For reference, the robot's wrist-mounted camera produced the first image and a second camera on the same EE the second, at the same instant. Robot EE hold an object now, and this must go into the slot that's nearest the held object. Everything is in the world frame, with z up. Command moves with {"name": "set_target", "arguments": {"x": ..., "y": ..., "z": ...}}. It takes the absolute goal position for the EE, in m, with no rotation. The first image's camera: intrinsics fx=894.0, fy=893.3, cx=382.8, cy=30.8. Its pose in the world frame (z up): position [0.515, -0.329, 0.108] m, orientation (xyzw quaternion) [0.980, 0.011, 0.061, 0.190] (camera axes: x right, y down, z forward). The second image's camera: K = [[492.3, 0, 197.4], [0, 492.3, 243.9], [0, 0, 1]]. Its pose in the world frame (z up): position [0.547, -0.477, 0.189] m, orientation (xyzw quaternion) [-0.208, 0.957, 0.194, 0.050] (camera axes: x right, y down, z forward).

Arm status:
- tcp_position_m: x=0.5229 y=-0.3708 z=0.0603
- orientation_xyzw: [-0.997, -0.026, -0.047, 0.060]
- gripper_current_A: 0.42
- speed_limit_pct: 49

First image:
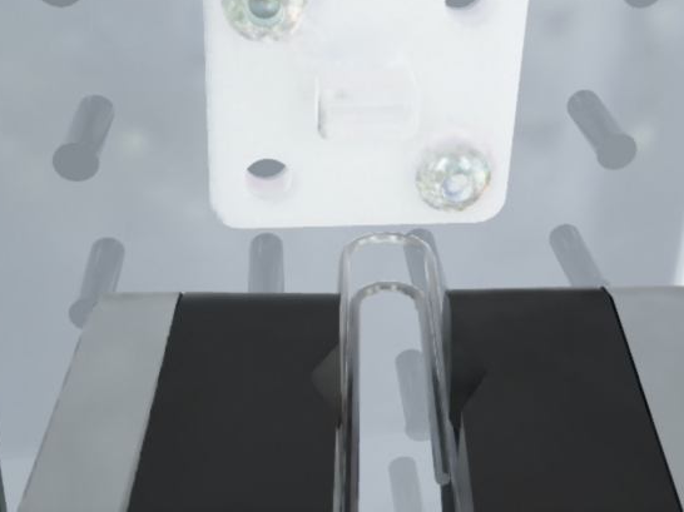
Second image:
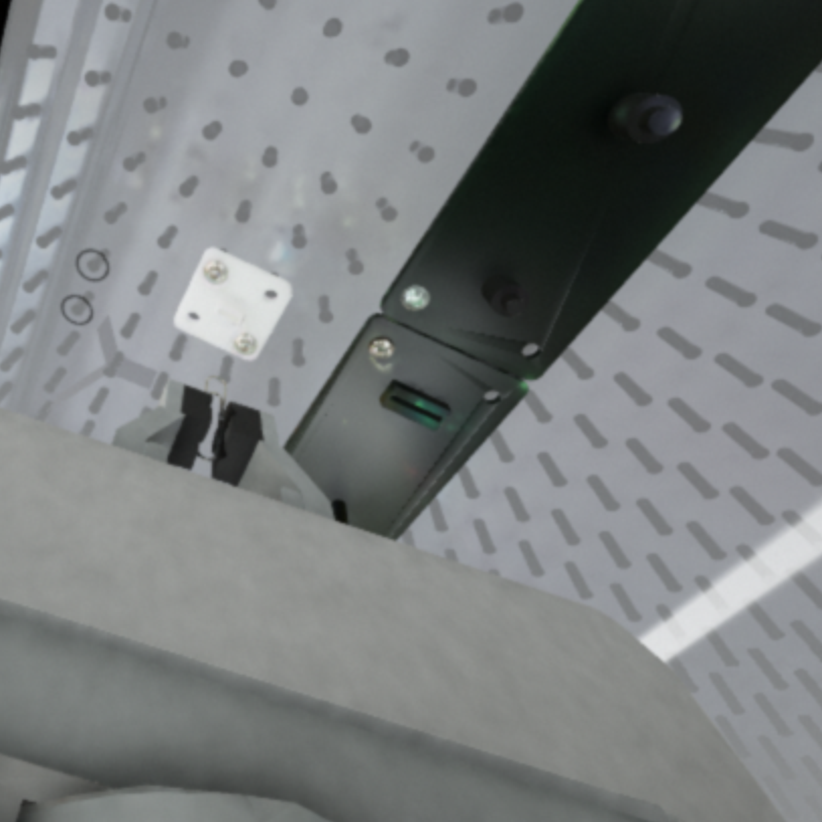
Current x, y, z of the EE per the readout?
x=0.5229 y=-0.3708 z=0.0603
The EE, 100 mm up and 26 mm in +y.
{"name": "set_target", "arguments": {"x": 0.5229, "y": -0.3448, "z": 0.1603}}
